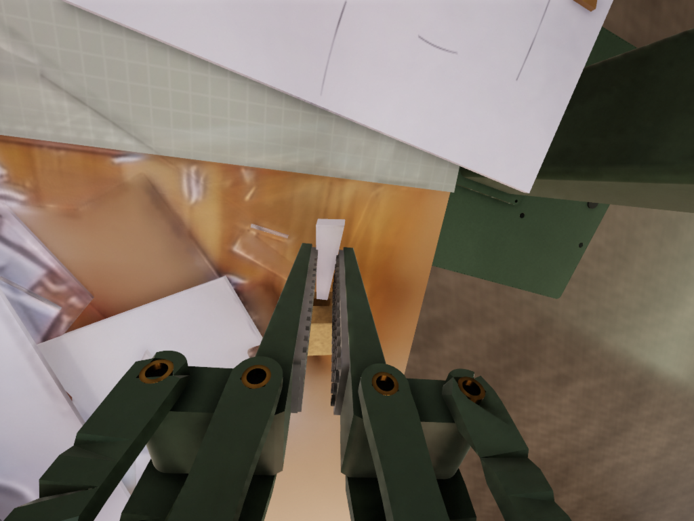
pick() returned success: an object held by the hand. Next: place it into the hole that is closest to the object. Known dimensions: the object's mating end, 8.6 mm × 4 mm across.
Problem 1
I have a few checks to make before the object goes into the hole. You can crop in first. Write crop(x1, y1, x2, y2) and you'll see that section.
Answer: crop(280, 220, 380, 320)
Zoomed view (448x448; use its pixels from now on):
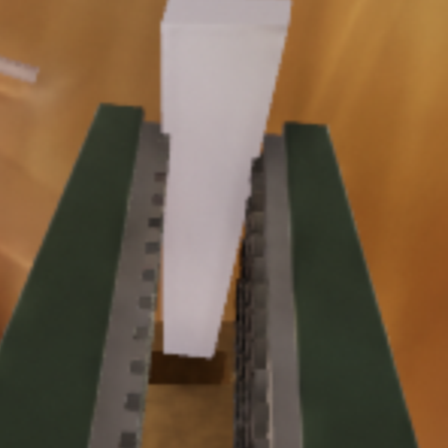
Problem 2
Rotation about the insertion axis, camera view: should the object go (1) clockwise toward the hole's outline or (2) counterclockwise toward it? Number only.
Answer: 2
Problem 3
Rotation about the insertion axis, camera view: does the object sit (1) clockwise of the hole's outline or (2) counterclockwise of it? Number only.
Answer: 1
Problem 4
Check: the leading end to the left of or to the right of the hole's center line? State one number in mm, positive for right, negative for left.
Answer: 0
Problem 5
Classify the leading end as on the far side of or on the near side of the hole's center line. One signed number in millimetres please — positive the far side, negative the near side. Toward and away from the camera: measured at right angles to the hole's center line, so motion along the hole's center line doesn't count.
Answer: 0
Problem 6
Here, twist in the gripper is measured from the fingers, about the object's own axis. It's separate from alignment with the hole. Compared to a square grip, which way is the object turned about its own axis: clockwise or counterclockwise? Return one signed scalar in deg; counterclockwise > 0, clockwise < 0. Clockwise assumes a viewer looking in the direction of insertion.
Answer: -5
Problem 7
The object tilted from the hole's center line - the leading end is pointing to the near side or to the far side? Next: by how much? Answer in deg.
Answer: Far side, 11°
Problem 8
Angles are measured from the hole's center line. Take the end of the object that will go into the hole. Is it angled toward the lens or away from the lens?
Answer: Away from the lens
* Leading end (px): [190, 344]
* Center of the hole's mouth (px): [188, 368]
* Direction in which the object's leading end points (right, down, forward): [-0.12, 0.66, 0.74]
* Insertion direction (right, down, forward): [-0.13, 0.78, 0.61]
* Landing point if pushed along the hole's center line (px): [187, 369]
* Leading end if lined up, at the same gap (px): [190, 342]
